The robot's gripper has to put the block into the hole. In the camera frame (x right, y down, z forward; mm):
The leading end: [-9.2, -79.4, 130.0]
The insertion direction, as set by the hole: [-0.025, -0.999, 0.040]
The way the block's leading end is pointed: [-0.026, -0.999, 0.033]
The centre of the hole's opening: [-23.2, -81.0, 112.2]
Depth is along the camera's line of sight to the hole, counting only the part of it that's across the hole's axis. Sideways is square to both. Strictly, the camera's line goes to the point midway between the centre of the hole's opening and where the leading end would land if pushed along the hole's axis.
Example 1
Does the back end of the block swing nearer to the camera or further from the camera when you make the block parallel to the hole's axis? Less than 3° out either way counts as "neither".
neither
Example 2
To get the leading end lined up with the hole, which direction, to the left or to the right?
Left
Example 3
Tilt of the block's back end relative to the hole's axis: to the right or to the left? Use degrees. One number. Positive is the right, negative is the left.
0.1
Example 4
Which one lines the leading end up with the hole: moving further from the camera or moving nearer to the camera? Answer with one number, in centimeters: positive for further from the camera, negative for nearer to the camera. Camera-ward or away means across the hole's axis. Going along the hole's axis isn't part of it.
-1.61
